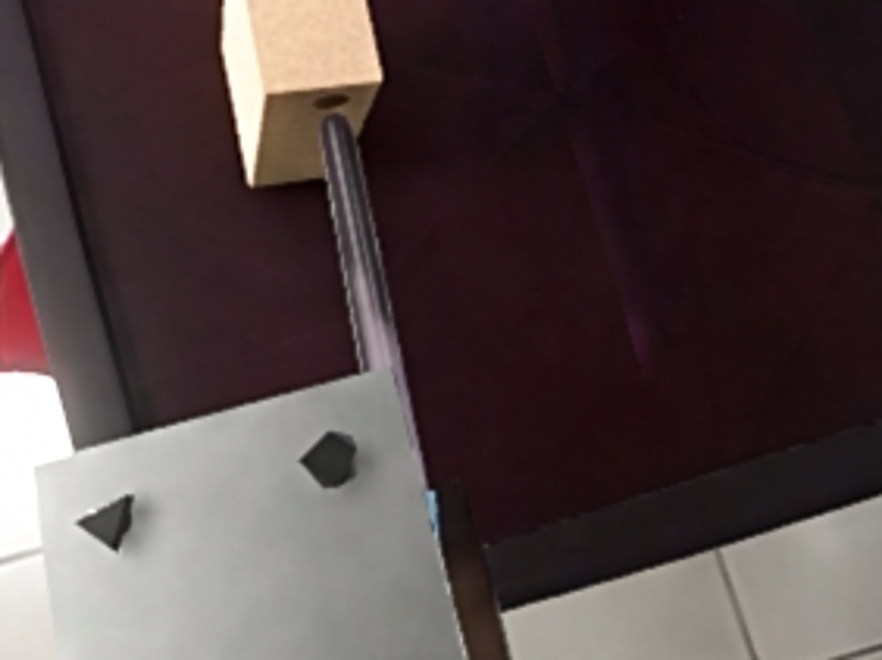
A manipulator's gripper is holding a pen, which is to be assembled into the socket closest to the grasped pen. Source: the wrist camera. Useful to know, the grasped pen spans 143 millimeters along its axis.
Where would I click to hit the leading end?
[334, 122]
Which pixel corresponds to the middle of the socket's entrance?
[330, 101]
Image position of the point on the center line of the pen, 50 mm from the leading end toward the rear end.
[364, 277]
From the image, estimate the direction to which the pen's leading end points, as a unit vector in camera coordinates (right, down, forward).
[-0.20, -0.82, 0.54]
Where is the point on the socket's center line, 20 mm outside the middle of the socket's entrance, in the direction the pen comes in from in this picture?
[345, 174]
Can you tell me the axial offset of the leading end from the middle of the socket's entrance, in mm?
5.9 mm
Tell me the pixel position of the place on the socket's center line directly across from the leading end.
[335, 123]
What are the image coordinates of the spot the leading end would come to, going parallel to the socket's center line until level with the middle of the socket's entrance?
[330, 101]
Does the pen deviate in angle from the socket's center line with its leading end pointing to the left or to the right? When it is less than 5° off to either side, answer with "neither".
neither
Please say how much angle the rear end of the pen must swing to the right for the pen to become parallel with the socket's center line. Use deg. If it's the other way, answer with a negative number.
1
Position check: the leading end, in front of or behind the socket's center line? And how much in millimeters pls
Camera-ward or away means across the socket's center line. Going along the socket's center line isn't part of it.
Can't tell exactly from this view: probably between 5.0 mm in front and 5.0 mm behind. I'd look again from closer, or from another side.
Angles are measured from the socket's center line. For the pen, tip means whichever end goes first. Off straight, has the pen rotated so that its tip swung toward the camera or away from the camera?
Away from the camera
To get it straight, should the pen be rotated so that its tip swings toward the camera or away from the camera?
Toward the camera
